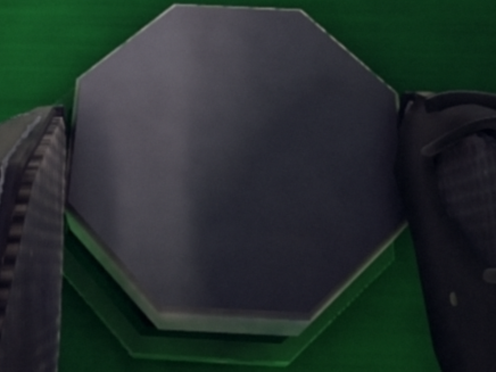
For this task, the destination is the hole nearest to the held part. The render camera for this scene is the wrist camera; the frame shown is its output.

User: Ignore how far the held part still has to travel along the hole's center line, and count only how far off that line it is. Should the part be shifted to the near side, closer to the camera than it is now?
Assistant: No
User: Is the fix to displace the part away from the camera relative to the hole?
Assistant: Yes
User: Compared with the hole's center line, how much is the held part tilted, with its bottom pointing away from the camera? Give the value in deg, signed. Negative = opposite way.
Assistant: -3
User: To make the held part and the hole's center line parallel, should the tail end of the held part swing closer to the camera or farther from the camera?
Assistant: closer
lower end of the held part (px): (229, 177)
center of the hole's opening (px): (215, 178)
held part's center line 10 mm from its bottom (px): (235, 150)
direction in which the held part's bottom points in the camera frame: [0.00, 0.44, 0.90]
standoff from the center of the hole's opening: 9 mm
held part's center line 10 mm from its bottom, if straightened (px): (235, 154)
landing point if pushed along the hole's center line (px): (225, 195)
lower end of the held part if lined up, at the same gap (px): (218, 159)
